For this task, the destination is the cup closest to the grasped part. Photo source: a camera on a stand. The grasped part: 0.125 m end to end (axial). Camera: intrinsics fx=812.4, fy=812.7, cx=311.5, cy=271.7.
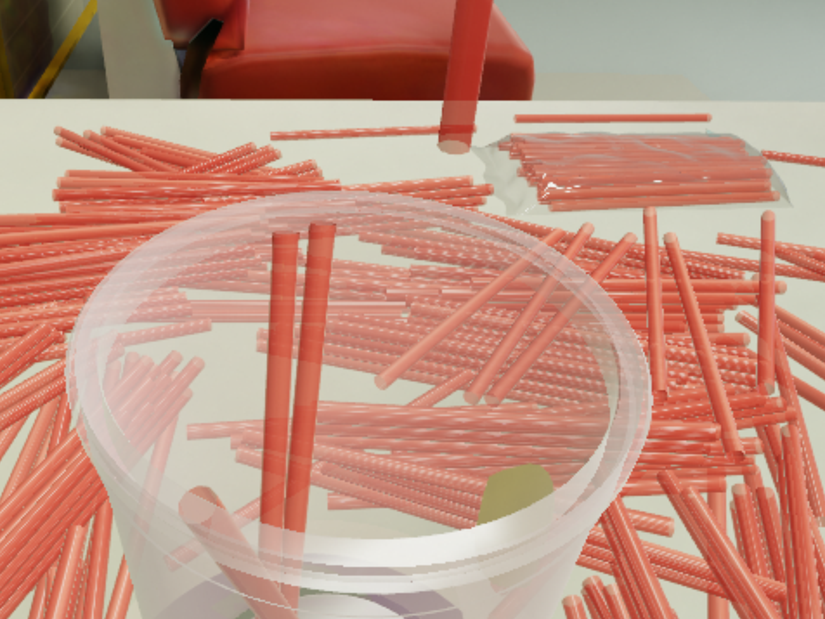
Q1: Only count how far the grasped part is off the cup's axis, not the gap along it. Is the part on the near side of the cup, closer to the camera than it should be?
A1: No
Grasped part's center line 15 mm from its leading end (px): (466, 60)
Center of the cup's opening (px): (356, 326)
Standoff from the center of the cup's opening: 0.024 m
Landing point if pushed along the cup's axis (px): (438, 265)
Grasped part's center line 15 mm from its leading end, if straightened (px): (465, 60)
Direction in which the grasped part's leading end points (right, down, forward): [-0.03, 0.82, 0.58]
